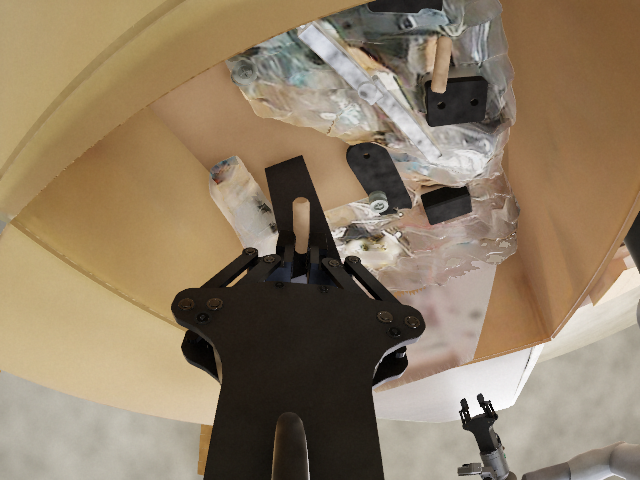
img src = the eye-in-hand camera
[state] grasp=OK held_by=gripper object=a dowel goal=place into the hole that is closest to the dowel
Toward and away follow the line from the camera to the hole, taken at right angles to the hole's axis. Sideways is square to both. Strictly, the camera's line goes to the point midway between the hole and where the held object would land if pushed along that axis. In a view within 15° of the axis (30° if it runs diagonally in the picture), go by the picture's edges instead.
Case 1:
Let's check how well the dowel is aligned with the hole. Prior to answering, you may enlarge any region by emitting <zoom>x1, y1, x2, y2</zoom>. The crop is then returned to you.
<zoom>250, 180, 350, 280</zoom>
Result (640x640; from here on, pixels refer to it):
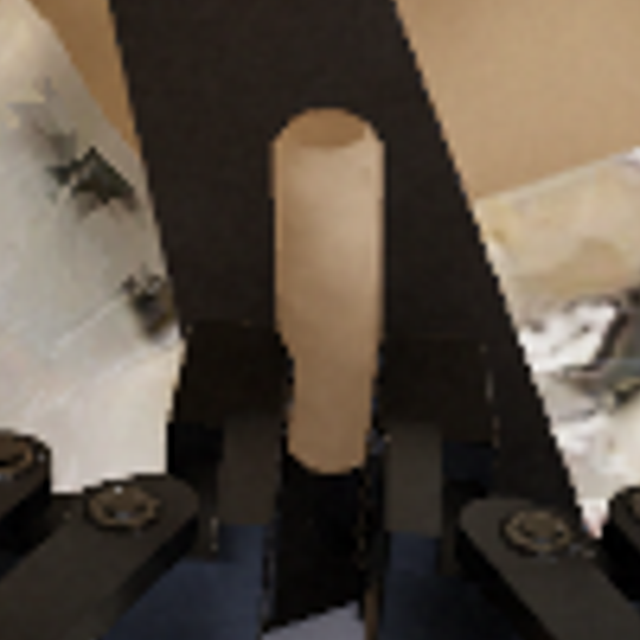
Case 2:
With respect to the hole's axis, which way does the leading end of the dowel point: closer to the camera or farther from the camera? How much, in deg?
Closer, 10.3°
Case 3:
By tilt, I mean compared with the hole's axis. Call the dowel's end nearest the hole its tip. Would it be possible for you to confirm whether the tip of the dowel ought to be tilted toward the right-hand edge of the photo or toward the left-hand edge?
It ought to be tilted toward the right-hand edge.
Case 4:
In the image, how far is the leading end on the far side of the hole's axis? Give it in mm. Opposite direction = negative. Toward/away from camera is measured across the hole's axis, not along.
0
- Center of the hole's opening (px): (360, 513)
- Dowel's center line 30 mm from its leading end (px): (326, 129)
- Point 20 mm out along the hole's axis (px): (293, 375)
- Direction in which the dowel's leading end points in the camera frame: [-0.02, 0.80, 0.60]
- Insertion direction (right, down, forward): [0.23, 0.58, 0.78]
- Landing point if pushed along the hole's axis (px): (360, 508)
